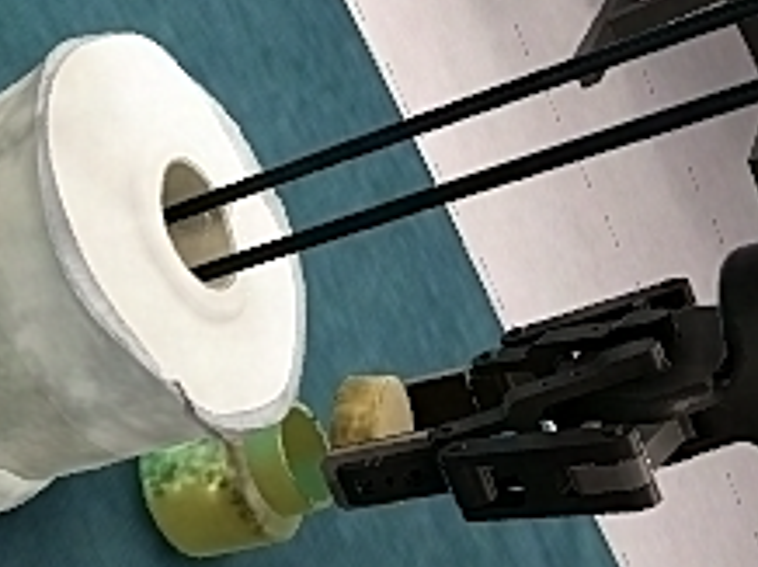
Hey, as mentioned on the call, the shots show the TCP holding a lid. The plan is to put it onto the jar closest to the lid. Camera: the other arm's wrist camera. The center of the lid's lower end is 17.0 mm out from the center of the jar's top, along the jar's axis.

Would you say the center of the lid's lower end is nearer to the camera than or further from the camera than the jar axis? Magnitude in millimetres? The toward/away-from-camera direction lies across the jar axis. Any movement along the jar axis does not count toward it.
Can't tell exactly from this view: somewhere between 11.0 mm nearer and 2.0 mm further. A closer look or another angle would help.

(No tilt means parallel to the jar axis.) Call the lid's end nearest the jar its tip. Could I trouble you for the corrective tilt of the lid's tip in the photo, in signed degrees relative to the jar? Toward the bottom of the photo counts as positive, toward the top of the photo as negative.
+14°

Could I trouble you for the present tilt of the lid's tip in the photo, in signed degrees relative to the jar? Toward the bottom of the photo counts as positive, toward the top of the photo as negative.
-14°

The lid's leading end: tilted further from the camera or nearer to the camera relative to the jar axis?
Nearer

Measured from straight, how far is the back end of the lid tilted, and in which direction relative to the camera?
5°, away from the camera

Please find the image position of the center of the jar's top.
x=307, y=454

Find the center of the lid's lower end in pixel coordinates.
x=351, y=442

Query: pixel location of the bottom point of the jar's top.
x=325, y=508

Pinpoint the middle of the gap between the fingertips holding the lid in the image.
x=364, y=446

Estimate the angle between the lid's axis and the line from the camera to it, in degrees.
74 degrees

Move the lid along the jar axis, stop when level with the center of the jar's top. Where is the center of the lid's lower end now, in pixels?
x=306, y=454

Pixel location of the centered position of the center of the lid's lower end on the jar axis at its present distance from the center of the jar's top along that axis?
x=352, y=441
